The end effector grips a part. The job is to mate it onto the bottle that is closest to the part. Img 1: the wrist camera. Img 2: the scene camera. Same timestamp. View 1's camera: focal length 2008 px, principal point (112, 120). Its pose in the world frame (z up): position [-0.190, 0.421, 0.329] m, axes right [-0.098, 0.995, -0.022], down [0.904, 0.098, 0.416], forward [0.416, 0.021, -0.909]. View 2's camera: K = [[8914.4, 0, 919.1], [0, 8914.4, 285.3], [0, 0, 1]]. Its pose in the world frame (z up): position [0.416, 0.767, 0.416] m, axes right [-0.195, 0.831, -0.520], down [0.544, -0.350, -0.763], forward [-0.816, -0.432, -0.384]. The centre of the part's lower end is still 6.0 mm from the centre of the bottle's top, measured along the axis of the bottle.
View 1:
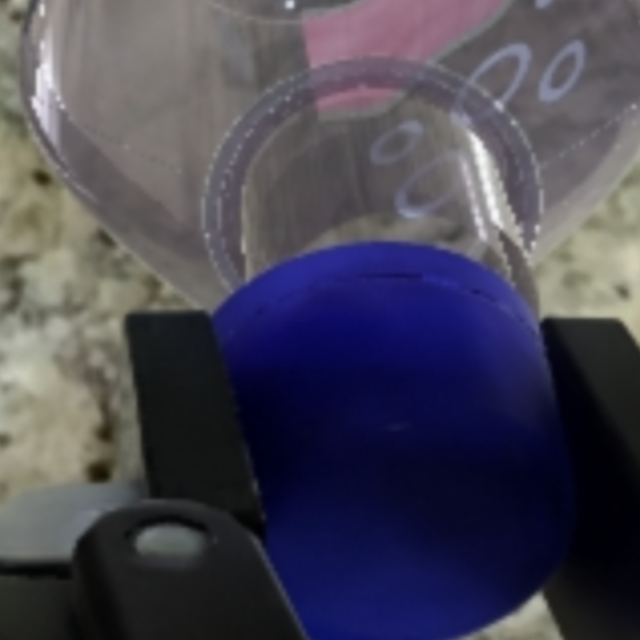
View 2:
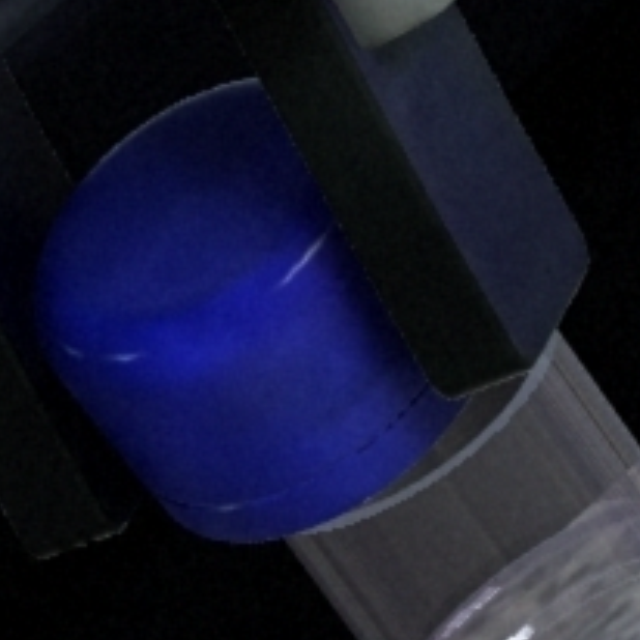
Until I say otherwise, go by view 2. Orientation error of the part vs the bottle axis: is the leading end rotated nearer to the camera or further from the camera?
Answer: Further
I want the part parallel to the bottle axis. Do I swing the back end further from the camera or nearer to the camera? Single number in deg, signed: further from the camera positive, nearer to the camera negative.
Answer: 15
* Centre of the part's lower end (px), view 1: (363, 369)
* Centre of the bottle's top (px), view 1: (394, 322)
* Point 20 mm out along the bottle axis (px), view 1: (421, 452)
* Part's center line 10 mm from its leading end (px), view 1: (379, 459)
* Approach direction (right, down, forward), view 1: [0.02, -0.42, 0.91]
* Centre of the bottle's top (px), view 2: (410, 420)
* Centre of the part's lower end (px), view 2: (328, 383)
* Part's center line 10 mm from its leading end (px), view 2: (255, 297)
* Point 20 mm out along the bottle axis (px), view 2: (261, 211)
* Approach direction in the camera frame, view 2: [0.52, 0.76, 0.38]
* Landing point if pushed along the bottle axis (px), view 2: (372, 445)
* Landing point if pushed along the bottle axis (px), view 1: (357, 332)
